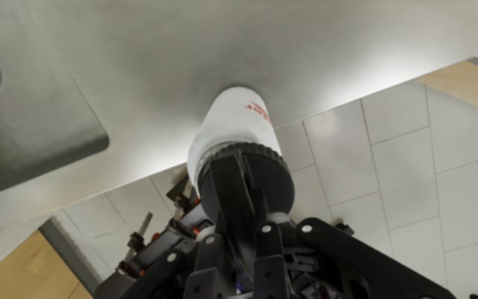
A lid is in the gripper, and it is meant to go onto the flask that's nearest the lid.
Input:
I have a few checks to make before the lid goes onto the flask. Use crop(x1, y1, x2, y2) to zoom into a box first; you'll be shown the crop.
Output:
crop(150, 90, 320, 260)
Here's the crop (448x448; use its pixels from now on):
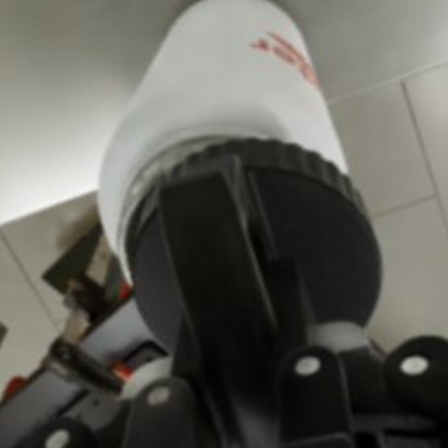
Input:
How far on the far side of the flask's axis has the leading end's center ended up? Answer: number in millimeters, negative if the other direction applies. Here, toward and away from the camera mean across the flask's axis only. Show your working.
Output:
Leading end at [255, 242], flask at [218, 251]
Gap along the axis ≈ 2.0 mm
Pushed straight on, it lands at [255, 238]
Its miss has a component of 14.1 px nearer to the camera
Scale that way ≈ 2.86 px/mm
Offset = 14.1 / 2.86 = 4.9 mm
Answer: -4.9
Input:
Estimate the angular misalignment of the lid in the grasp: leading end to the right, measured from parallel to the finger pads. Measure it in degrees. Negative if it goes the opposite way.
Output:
1
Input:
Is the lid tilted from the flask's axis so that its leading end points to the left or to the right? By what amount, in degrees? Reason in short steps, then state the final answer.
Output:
Leading end at [255, 242]
50 mm back along its center line: [250, 350]
If it were straight, that would be at [257, 350]
The difference has a component of 6.1 px to the left
At about 4.35 px/mm, that's 6.1 / 4.35 = 1.4 mm
Its tail end leans asin(1.4 / 50) = 2° that way, so its leading end points to the right
Answer: 2 degrees right
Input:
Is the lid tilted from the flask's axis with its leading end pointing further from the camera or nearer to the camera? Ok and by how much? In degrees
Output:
0 degrees
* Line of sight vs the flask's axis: 31 degrees
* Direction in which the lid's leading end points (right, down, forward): [0.05, -0.38, 0.92]
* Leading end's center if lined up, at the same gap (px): [218, 255]
